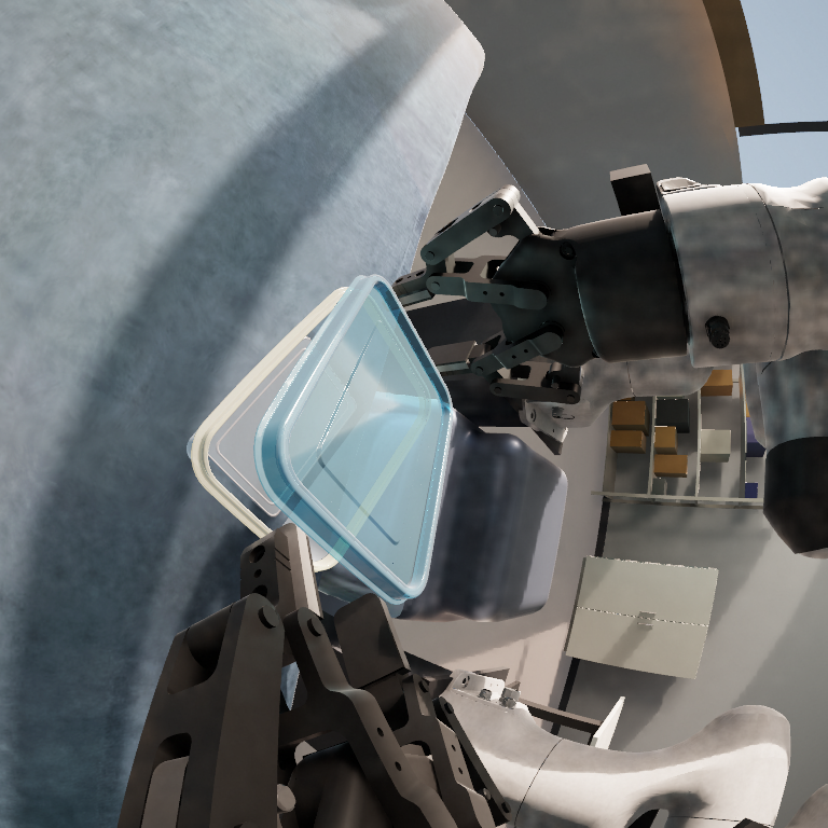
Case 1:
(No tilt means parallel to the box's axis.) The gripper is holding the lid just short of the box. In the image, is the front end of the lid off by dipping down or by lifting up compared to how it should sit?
down
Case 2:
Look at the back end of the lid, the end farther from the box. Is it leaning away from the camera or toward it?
Away
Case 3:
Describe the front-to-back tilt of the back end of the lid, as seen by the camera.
Leaning away from the camera
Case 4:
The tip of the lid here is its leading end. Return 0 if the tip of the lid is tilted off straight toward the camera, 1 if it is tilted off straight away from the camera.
0
